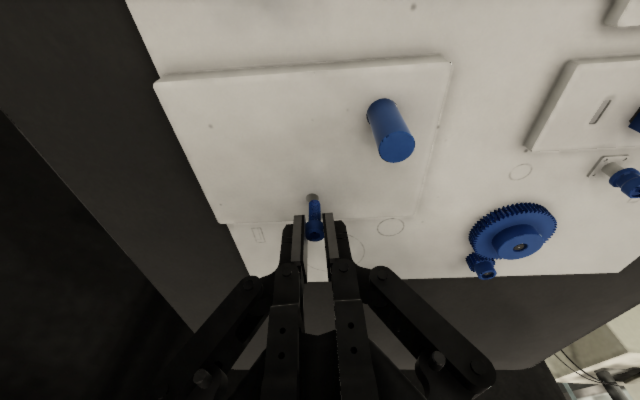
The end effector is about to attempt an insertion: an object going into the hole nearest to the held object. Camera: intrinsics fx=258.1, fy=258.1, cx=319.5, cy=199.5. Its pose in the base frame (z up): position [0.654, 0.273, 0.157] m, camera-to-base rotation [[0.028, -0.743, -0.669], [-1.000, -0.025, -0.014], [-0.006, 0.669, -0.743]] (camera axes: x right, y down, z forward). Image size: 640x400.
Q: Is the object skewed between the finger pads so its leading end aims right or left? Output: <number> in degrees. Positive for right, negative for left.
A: 2

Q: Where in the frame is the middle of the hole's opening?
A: (312, 198)

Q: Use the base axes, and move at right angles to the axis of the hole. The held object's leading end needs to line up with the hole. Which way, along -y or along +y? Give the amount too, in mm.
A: 2 mm +y

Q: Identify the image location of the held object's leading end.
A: (314, 203)

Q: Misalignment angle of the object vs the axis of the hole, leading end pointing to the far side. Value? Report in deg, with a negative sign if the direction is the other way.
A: -2

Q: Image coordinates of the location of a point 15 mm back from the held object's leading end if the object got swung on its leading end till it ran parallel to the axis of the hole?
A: (314, 219)

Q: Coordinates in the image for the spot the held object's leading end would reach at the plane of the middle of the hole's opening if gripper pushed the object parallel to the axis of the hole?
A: (314, 200)

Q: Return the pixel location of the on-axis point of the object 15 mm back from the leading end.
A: (314, 219)

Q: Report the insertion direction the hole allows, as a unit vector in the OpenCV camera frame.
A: [0.01, -0.67, 0.74]

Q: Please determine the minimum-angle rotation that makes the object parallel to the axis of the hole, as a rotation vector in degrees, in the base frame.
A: [-1, 2, 0]

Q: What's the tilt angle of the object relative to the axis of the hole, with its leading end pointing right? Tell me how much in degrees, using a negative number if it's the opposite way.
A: -1

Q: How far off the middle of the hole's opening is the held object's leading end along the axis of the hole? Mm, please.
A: 3 mm
